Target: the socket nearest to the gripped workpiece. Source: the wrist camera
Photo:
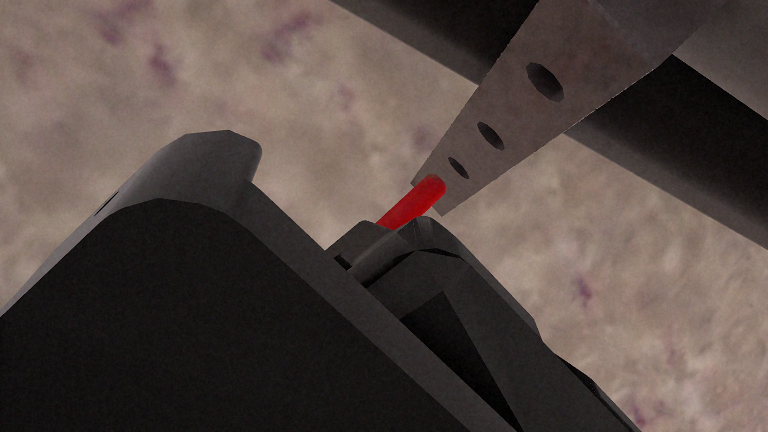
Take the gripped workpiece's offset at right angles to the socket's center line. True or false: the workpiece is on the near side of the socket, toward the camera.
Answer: True
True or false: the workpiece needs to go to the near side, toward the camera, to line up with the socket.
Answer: False
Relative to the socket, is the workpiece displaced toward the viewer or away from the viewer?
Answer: Toward the viewer
